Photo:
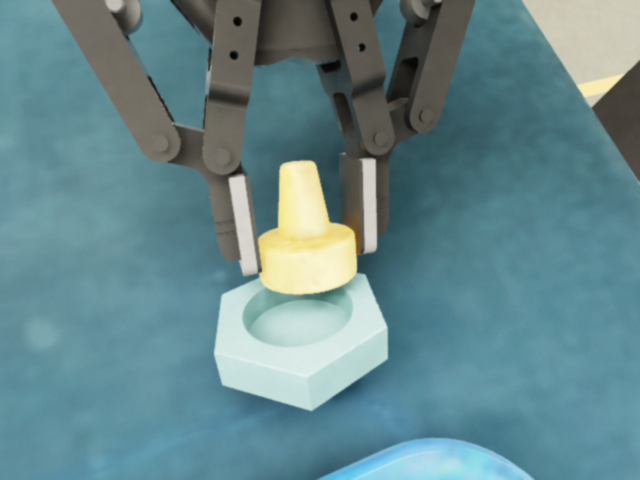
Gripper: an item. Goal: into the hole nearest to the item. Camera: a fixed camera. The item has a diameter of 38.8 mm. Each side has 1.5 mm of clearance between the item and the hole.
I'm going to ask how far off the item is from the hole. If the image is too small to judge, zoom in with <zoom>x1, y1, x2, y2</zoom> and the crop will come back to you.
<zoom>130, 120, 400, 390</zoom>
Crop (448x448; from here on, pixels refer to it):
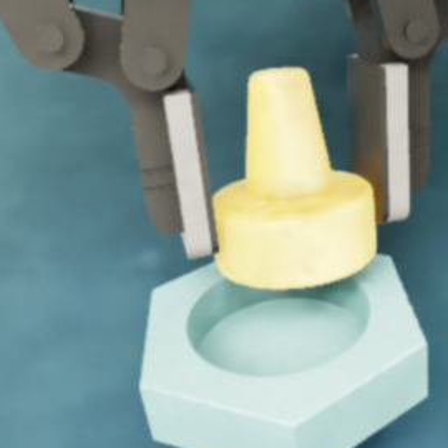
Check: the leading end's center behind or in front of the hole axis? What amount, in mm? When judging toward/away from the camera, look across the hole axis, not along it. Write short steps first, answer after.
Leading end at [296, 257], hole at [278, 312]
Gap along the axis ≈ 5.3 mm
Pushed straight in, it lands at [298, 275]
Its miss has a component of 34.4 px away from the viewer
Scale that way ≈ 2.46 px/mm
Offset = 34.4 / 2.46 = 14.0 mm
Answer: Behind, 14.0 mm
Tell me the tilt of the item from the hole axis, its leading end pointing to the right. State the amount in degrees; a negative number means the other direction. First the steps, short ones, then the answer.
Leading end at [296, 257]
30 mm back along its center line: [284, 136]
If it were straight, that would be at [284, 144]
The difference has a component of 1.8 px to the right
At about 4.42 px/mm, that's 1.8 / 4.42 = 0.4 mm
Its back end leans asin(0.4 / 30) = 1° that way, so its leading end points to the left
Answer: -1
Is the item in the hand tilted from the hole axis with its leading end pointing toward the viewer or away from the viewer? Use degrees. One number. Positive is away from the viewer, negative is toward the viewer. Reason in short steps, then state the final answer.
If it were straight, the item would be seen about 58° from end-on
It's seen about 68° from end-on
Its back end leans 68 - 58 = 10° away from the viewer, so its leading end points toward the viewer
Answer: -10
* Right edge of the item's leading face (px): [375, 248]
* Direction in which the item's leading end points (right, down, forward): [0.09, 0.95, 0.30]
